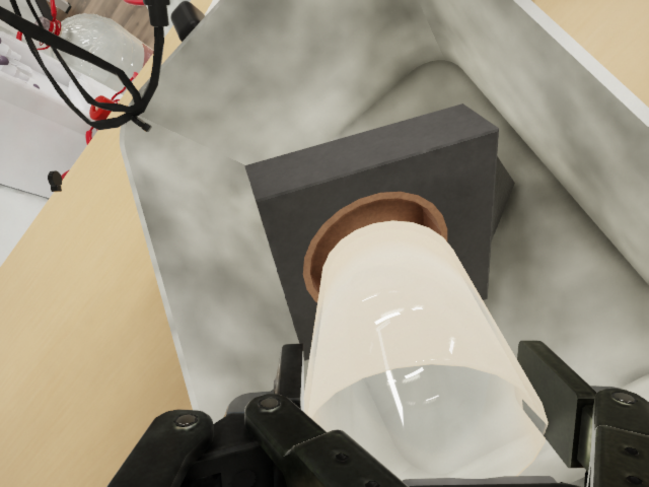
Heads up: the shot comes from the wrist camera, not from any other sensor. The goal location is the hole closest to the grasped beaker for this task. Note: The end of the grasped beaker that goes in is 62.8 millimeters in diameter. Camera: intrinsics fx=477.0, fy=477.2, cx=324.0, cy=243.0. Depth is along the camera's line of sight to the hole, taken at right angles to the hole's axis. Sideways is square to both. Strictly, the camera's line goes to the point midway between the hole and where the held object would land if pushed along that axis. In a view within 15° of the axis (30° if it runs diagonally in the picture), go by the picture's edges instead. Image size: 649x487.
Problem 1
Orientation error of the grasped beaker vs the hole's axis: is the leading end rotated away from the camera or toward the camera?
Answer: away

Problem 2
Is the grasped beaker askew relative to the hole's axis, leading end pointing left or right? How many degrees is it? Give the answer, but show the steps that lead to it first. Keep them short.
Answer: Leading end at [389, 279]
50 mm back along its center line: [406, 367]
If it were straight, that would be at [442, 366]
The difference has a component of 31.1 px left
At about 2.83 px/mm, that's 31.1 / 2.83 = 11.0 mm
Its back end leans asin(11.0 / 50) = 13° that way, so its leading end points right
So: 13° right

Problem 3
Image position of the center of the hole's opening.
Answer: [377, 259]

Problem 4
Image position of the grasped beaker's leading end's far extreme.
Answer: [414, 324]

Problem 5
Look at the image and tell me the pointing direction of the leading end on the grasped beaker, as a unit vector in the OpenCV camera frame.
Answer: [0.00, -0.56, 0.83]

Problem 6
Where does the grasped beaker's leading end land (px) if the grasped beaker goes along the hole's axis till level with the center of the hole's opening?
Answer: [377, 259]
